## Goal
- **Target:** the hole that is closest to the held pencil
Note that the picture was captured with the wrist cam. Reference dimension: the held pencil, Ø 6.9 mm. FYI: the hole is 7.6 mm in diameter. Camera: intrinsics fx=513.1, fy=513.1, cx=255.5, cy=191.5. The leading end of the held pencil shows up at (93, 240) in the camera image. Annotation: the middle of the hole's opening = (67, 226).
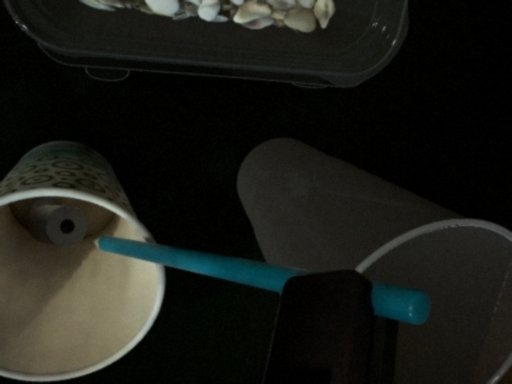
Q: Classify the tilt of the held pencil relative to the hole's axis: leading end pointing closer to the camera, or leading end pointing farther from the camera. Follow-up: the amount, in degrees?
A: 1° farther

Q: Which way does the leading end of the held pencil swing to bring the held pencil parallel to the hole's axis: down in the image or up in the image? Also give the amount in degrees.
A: 1° down

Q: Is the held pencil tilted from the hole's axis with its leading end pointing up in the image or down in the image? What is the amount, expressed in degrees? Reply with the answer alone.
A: 1° up

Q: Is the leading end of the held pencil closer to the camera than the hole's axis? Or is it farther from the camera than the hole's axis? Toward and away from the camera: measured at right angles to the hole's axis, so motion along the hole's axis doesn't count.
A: farther

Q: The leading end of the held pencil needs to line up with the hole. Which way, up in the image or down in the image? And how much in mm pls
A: 5 mm up

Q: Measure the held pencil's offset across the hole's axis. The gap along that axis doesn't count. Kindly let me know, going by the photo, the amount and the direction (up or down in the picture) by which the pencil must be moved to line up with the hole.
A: Up, 5 mm

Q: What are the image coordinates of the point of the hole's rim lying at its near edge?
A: (59, 225)

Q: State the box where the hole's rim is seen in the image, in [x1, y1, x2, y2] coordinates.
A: [59, 219, 74, 233]

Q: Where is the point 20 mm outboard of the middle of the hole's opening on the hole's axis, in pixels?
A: (81, 228)

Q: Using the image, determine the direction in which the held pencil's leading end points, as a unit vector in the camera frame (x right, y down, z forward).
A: [-0.62, 0.00, 0.79]

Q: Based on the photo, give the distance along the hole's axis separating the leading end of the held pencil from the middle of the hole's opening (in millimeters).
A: 33

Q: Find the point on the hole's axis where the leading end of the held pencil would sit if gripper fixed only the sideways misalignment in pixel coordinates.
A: (91, 229)

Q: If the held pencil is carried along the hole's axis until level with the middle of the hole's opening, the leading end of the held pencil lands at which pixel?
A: (69, 236)
